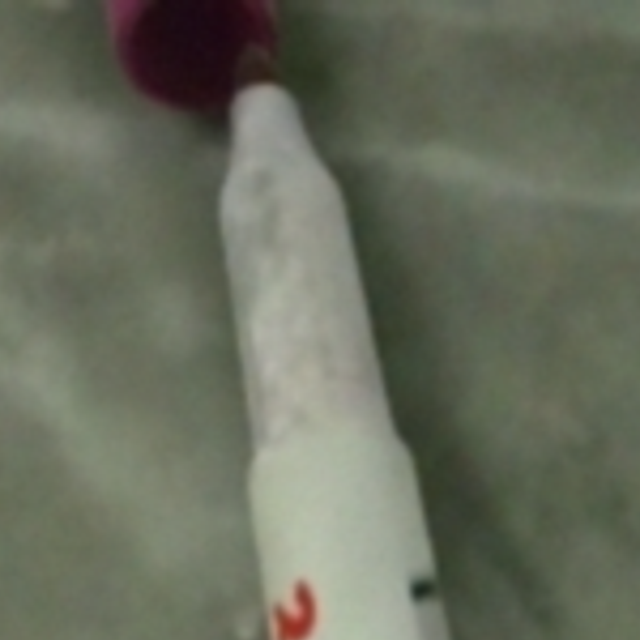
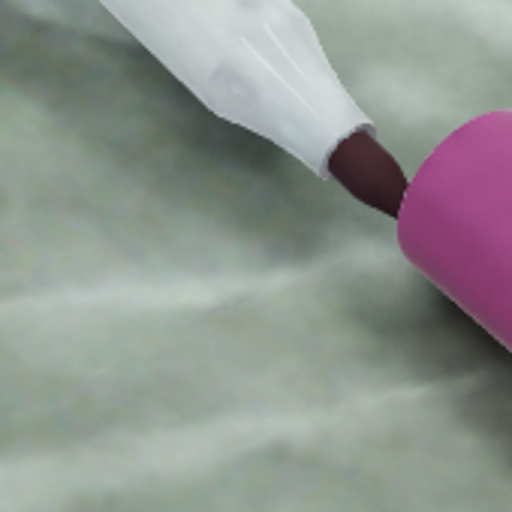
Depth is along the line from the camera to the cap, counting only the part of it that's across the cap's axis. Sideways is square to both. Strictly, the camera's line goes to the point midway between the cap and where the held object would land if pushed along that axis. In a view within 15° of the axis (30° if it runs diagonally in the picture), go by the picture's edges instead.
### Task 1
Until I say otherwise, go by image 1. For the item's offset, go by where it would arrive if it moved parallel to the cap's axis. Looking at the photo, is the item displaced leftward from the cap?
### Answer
No
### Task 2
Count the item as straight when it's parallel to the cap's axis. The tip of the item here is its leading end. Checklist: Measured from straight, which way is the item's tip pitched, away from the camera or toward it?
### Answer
The tip is pitched 8° away from the camera.
